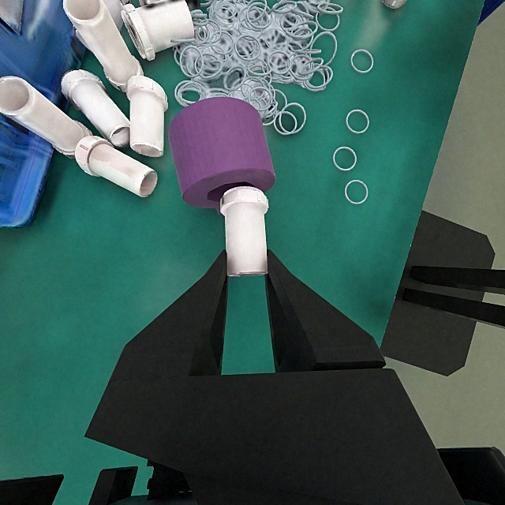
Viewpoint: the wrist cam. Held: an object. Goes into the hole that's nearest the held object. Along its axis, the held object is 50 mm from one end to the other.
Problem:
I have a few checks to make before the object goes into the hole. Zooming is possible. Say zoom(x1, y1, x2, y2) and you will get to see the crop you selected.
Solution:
zoom(150, 110, 320, 280)
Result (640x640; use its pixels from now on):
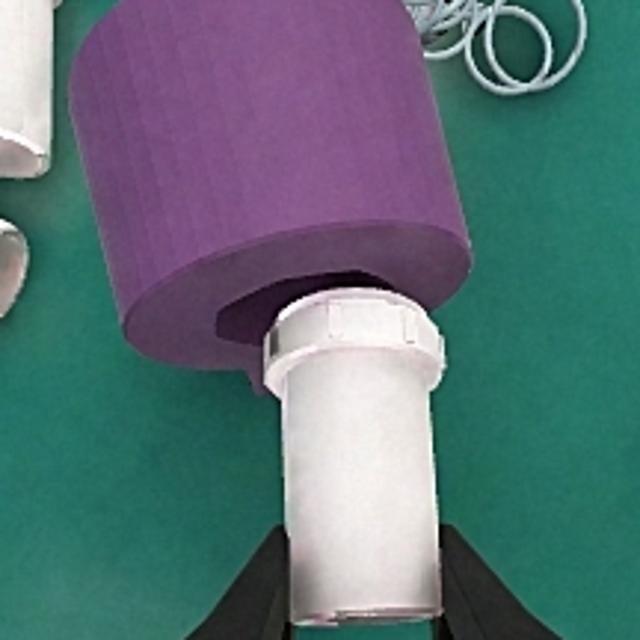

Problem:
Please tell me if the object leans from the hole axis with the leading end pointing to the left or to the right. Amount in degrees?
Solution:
Right, 10 degrees

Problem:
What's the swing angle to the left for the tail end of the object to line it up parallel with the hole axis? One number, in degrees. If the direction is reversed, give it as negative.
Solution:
-10

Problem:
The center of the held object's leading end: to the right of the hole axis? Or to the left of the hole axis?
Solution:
Right

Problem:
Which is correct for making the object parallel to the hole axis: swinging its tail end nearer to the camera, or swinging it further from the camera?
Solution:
Further

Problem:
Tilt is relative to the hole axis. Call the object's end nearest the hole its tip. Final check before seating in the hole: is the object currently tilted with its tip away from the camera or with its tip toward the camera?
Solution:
It is tilted with its tip 10° away from the camera.

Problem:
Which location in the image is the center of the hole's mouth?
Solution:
(304, 312)

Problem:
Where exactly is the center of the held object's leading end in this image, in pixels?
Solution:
(351, 326)

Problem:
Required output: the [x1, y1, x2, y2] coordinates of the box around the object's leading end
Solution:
[273, 284, 428, 359]

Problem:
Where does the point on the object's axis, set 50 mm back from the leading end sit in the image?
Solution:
(366, 617)

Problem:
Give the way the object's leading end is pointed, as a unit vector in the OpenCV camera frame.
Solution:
[-0.06, -0.98, 0.18]

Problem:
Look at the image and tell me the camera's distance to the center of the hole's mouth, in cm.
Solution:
12.7 cm

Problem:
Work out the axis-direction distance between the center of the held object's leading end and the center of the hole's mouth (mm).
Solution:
4.1 mm

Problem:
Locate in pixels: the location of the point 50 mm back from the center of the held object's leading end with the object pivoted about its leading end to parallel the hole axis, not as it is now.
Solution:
(420, 608)

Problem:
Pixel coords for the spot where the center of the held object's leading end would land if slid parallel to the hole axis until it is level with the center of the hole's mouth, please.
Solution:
(346, 303)
